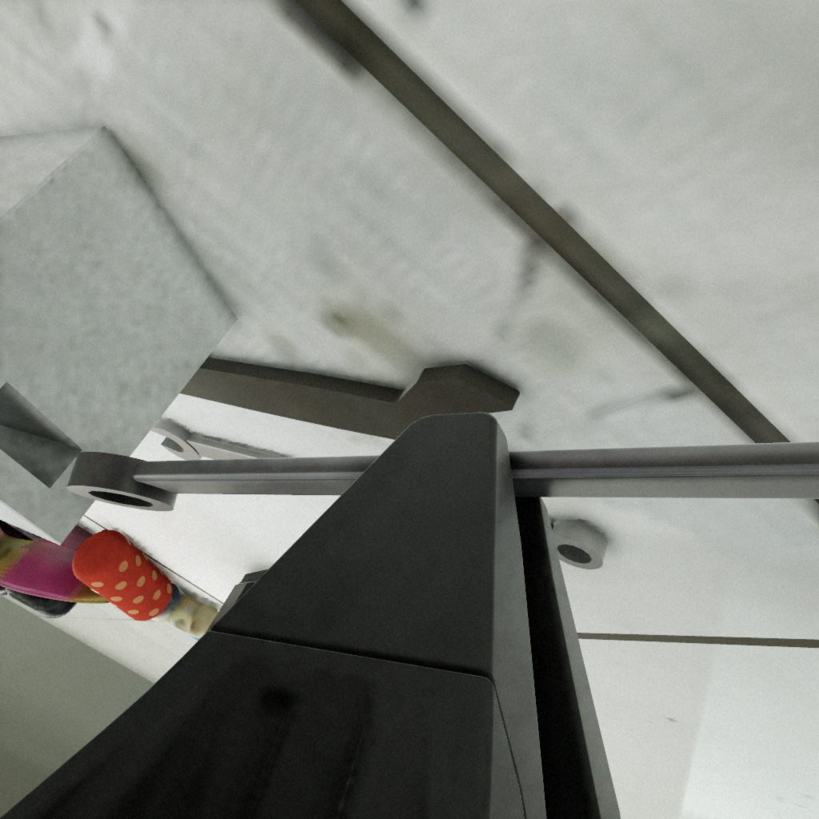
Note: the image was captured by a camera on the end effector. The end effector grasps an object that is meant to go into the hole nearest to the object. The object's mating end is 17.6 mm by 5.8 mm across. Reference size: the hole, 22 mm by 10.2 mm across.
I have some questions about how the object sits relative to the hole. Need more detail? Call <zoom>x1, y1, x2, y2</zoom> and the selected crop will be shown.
<zoom>0, 220, 510, 730</zoom>
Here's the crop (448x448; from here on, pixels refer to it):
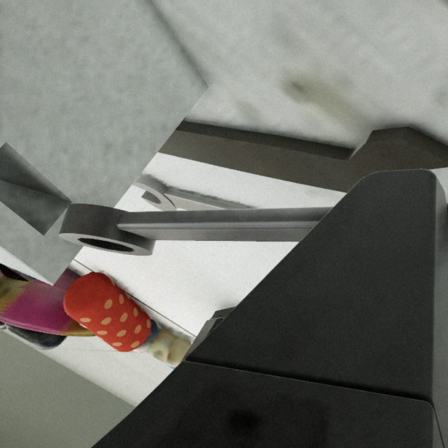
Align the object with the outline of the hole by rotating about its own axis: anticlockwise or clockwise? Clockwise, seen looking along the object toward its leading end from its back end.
clockwise
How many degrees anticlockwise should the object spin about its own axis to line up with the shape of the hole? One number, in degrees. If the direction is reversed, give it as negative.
-19
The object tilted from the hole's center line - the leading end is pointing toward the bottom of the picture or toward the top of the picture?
down
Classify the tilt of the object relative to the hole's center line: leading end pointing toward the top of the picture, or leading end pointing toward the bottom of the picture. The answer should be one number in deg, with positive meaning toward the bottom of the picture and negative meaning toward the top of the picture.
11
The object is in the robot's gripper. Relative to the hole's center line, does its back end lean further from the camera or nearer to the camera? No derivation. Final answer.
nearer
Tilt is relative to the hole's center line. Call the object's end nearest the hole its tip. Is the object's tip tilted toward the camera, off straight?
No.
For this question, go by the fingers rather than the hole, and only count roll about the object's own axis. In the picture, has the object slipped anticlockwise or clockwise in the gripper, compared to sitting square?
anticlockwise
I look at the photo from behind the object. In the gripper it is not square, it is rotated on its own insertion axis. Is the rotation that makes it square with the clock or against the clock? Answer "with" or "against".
with
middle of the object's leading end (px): (83, 231)
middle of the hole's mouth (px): (25, 190)
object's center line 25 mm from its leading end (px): (165, 230)
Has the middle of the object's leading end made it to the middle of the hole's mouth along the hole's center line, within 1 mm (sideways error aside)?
no
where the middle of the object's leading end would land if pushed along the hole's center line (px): (22, 210)
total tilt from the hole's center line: 12 degrees
